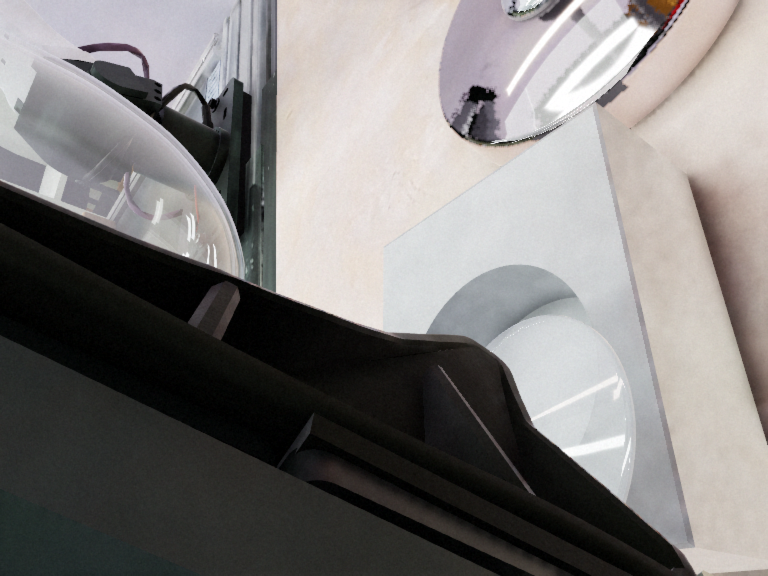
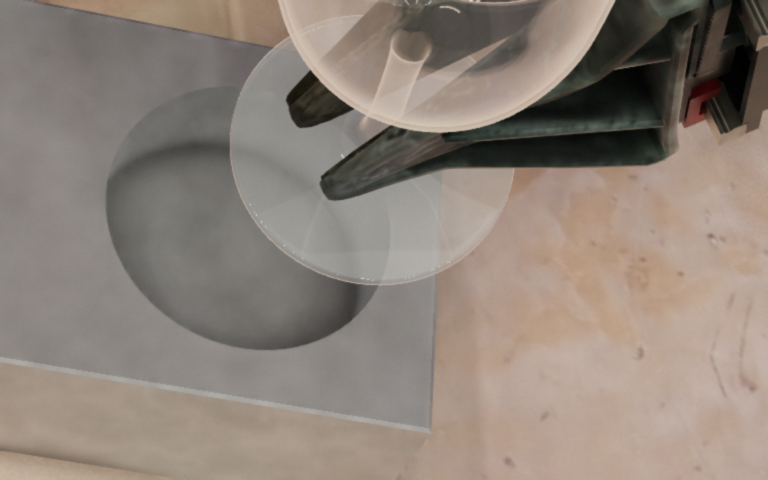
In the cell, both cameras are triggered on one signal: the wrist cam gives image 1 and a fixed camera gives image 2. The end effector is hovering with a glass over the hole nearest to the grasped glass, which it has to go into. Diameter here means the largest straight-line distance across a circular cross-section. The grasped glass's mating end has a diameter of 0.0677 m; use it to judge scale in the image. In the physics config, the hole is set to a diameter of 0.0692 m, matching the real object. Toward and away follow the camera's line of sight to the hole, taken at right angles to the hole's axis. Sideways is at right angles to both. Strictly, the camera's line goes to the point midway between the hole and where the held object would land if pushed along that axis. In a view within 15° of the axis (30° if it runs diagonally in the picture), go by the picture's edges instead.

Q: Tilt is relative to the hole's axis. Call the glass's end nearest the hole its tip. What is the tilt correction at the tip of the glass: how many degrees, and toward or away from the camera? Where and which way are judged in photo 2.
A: 11° toward the camera

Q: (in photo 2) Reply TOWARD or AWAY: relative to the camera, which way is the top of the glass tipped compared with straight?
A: TOWARD

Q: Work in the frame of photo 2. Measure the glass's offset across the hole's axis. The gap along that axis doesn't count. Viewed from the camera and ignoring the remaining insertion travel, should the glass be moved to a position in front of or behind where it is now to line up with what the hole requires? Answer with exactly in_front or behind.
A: in_front

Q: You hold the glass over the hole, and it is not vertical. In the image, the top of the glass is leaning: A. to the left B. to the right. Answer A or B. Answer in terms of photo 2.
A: A

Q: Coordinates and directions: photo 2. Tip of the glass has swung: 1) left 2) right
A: 2

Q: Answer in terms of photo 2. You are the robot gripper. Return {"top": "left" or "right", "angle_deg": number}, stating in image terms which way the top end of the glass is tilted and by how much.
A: {"top": "left", "angle_deg": 4}

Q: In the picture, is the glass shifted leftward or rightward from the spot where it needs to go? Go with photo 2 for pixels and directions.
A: It's shifted rightward.

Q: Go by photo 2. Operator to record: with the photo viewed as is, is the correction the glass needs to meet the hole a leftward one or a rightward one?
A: Leftward

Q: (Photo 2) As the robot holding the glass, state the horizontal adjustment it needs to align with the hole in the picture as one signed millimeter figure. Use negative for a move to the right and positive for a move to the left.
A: +17.0 mm
